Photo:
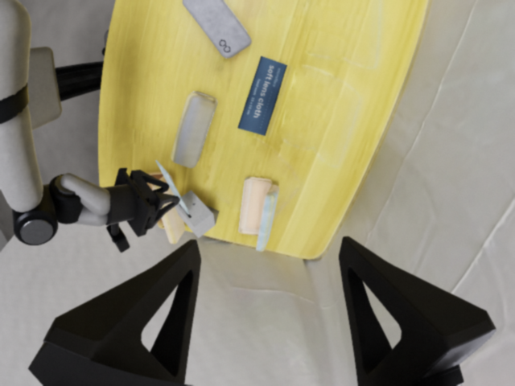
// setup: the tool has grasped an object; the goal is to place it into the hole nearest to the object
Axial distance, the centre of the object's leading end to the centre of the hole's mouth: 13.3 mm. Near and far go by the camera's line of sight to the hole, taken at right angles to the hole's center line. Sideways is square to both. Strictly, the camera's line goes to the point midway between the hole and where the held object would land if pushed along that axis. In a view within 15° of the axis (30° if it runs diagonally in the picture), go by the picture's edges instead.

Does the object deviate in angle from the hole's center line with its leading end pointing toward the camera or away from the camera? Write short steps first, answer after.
If it were straight, the object would be seen about 31° from end-on
It's seen about 29° from end-on
Its rear end leans 31 - 29 = 2° toward the camera, so its leading end points away from the camera
=> away
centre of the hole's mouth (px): [184, 210]
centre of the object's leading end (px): [183, 207]
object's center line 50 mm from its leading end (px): [177, 196]
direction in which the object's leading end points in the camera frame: [-0.03, 0.47, 0.88]
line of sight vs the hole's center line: 31°
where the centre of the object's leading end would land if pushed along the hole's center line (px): [184, 210]
